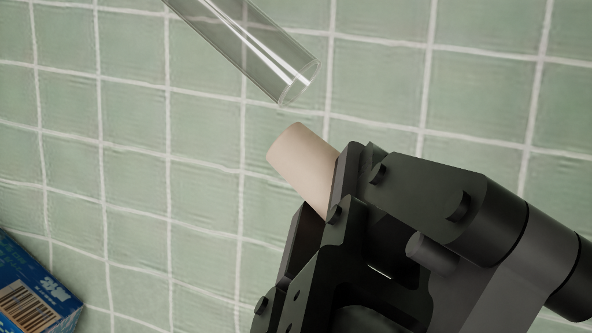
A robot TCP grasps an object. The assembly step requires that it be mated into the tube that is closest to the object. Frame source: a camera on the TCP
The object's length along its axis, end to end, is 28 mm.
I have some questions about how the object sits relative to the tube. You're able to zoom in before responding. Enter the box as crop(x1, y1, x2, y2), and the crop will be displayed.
crop(150, 10, 340, 200)
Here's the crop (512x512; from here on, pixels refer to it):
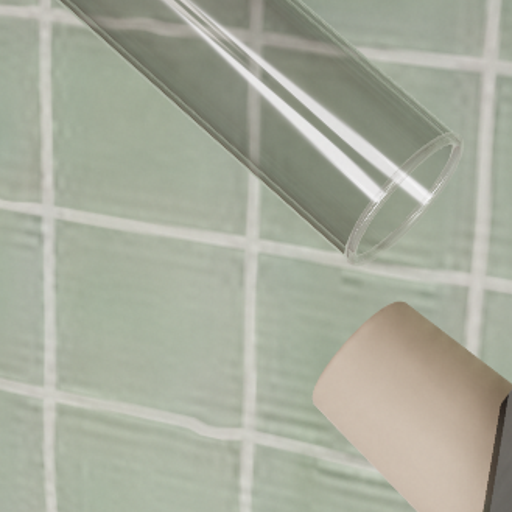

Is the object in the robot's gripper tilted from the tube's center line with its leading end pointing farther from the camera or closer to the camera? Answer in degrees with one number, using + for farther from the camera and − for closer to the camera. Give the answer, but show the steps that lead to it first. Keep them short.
If it were straight, the object would be seen about 78° from end-on
It's seen about 77° from end-on
Its rear end leans 78 - 77 = 1° closer to the camera, so its leading end points farther from the camera
Final answer: 1

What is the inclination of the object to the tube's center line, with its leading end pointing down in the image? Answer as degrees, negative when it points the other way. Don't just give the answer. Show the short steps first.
Leading end at [356, 350]
10 mm back along its center line: [422, 409]
If it were straight, that would be at [422, 409]
The difference has a component of 0.4 px up in the image
At about 8.97 px/mm, that's 0.4 / 8.97 = 0.0 mm
Its rear end leans asin(0.0 / 10) = 0° that way
Final answer: 0

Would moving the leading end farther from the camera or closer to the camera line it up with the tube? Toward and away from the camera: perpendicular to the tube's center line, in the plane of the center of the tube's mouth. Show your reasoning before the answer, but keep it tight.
Leading end at [356, 350], tube at [408, 203]
Gap along the axis ≈ 8.8 mm
Pushed straight in, it lands at [299, 299]
Its miss has a component of 18.2 px closer to the camera
Scale that way ≈ 2.13 px/mm
Offset = 18.2 / 2.13 = 8.5 mm
Final answer: farther
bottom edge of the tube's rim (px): [360, 259]
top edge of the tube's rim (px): [457, 148]
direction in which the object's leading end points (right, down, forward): [-0.73, -0.66, 0.19]
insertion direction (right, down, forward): [-0.73, -0.66, 0.17]
